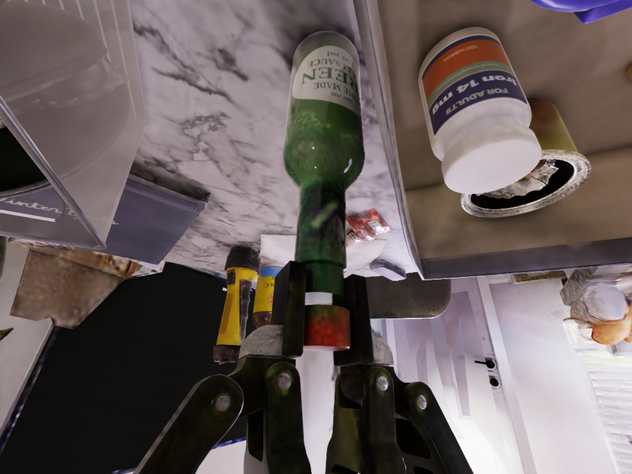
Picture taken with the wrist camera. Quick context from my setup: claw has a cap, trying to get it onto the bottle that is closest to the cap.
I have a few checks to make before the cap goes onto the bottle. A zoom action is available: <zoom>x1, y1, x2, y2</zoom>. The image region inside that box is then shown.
<zoom>260, 280, 360, 380</zoom>
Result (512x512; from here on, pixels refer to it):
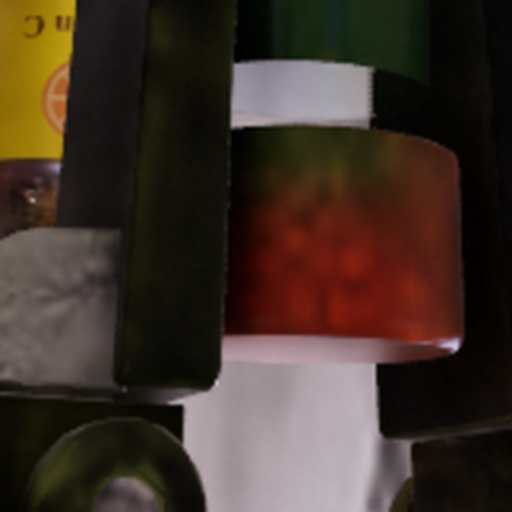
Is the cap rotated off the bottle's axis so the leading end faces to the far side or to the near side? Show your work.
If it were straight, the cap would be seen about 80° from end-on
It's seen about 78° from end-on
Its tail end leans 80 - 78 = 2° to the near side, so its leading end points to the far side
Final answer: far side
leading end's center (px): [307, 158]
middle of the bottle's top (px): [303, 93]
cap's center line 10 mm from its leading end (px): [305, 281]
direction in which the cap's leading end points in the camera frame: [0.02, -0.88, 0.47]
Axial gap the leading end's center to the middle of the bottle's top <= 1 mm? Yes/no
no
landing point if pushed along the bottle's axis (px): [309, 89]
